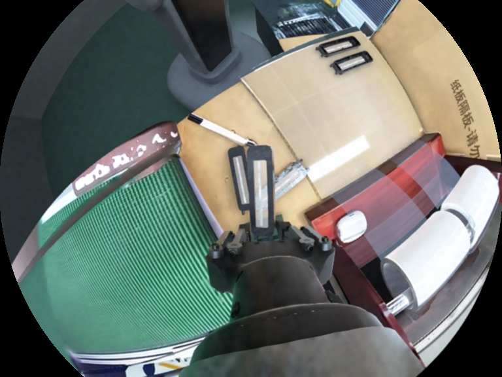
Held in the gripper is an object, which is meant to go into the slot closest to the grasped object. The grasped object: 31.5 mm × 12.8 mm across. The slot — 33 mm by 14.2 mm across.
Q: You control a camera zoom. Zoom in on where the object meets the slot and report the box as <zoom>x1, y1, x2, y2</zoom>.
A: <zoom>210, 130, 340, 260</zoom>
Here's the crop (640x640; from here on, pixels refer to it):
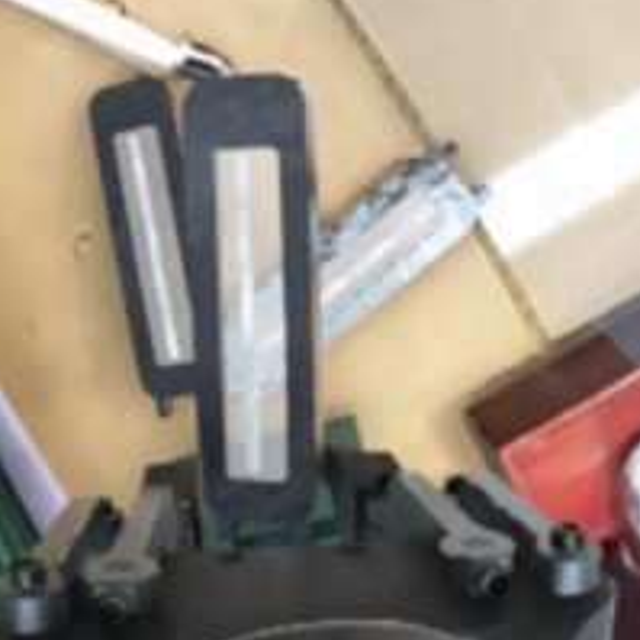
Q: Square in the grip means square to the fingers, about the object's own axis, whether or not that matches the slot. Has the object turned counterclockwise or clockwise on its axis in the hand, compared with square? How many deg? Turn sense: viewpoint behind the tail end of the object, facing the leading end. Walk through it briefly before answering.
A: Across its leading end, its midline runs from (222, 533) to (307, 540)
Square in the fingers, that would run from (220, 538) to (308, 534)
So it's rolled about 18° clockwise
=> Clockwise, 18°
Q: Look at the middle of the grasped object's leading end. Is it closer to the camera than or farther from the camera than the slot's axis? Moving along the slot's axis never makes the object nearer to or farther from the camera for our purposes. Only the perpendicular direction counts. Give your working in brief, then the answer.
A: Leading end at (264, 536), slot at (285, 538)
Gap along the axis ≈ 3.9 mm
Pushed straight in, it lands at (268, 548)
Its miss has a component of 5.5 px closer to the camera
Scale that way ≈ 1.47 px/mm
Offset = 5.5 / 1.47 = 3.7 mm
=> Closer
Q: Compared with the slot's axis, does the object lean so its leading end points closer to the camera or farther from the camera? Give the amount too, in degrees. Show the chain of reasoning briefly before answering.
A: If it were straight, the object would be seen about 66° from end-on
It's seen about 65° from end-on
Its tail end leans 66 - 65 = 1° closer to the camera, so its leading end points farther from the camera
=> Farther, 1°
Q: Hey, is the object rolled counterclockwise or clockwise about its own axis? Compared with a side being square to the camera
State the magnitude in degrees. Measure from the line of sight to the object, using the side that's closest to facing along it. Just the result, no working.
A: Clockwise, 15°
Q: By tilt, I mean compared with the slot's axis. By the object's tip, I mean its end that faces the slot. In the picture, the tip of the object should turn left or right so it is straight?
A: right
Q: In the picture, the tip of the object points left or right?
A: left
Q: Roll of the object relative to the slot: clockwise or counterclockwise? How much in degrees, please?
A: Clockwise, 11°
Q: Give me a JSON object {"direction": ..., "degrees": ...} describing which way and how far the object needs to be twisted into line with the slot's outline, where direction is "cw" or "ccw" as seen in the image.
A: {"direction": "ccw", "degrees": 11}
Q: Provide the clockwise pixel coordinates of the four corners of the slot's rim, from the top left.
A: (231, 539), (341, 514), (343, 535), (226, 561)
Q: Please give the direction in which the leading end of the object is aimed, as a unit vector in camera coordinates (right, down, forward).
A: [0.05, 0.99, 0.15]
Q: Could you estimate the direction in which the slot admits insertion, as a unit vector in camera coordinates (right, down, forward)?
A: [0.28, 0.95, 0.12]
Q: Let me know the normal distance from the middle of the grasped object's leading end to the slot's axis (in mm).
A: 6.6 mm
